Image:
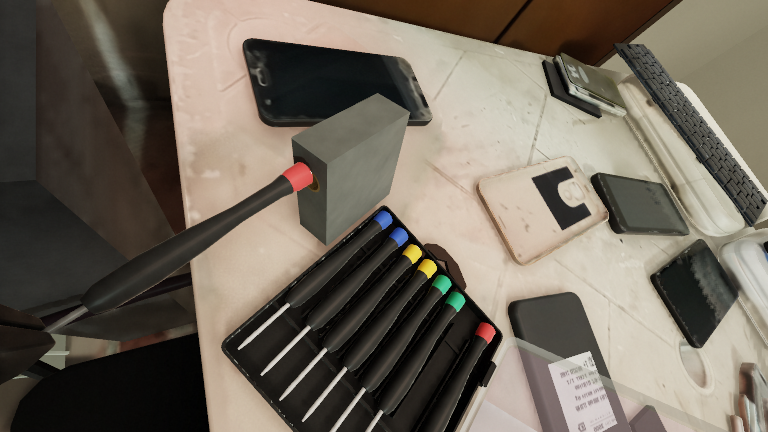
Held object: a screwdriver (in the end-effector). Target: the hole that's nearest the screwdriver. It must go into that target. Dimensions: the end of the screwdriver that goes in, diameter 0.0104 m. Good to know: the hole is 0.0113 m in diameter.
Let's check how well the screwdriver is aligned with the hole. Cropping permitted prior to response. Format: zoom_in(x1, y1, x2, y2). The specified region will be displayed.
zoom_in(230, 90, 360, 220)
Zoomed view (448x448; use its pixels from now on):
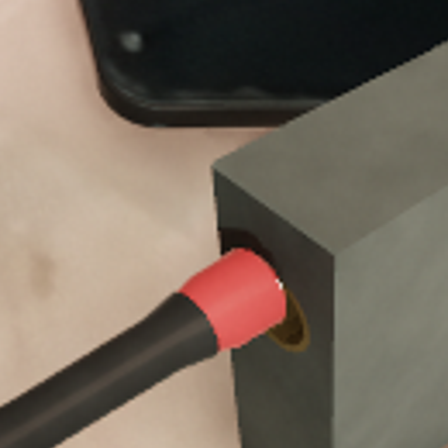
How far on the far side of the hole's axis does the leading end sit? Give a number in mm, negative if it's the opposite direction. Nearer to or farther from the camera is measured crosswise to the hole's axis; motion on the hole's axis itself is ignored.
-8.5
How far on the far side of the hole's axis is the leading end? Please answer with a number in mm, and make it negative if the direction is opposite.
-8.5
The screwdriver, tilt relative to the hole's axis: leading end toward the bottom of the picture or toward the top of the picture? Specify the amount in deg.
Up, 0.1°
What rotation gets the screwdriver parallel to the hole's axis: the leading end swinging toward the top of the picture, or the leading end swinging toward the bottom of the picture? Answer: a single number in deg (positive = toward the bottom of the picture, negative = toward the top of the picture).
0.1
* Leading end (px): (263, 282)
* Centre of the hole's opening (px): (274, 309)
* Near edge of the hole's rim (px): (291, 299)
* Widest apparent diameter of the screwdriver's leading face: 84 px
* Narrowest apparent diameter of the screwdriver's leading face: 38 px
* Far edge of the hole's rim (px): (258, 318)
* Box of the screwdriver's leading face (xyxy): [234, 244, 292, 318]
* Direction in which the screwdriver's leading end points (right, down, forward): [0.62, -0.55, 0.56]
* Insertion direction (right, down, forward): [0.62, -0.55, 0.56]
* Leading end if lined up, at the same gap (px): (255, 321)
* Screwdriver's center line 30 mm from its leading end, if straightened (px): (57, 408)
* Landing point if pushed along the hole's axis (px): (283, 269)
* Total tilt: 0.1°
